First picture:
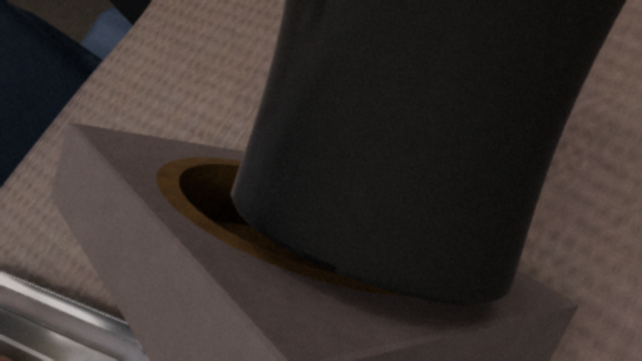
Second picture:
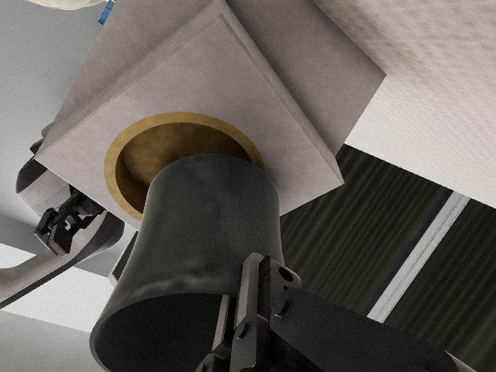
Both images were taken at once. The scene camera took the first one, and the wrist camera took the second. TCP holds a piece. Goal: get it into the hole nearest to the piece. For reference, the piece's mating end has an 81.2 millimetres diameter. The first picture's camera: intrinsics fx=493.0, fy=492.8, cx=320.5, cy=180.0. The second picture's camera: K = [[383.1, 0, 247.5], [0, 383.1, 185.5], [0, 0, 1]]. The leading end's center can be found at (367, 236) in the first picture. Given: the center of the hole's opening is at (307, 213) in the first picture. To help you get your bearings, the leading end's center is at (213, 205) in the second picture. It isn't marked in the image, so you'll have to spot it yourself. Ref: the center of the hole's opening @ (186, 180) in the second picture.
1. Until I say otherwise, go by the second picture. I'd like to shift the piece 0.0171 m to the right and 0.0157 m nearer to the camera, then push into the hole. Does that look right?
No. That move goes the wrong way. Tilt the piece's rear end 2° to the right and 2° further from the camera, pivoting on its leading end. Shift the piece 0.0171 m to the left and 0.0157 m nearer to the camera. Then push it straight in.
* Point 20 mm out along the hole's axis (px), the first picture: (329, 155)
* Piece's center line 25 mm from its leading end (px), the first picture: (395, 154)
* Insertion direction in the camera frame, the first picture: [-0.34, 0.92, 0.22]
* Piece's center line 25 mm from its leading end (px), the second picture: (212, 234)
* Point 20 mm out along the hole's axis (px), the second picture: (184, 204)
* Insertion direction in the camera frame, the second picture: [-0.06, -0.67, 0.74]
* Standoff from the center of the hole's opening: 0.0040 m
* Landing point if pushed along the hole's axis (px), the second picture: (213, 200)
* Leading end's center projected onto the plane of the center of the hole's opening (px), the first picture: (362, 248)
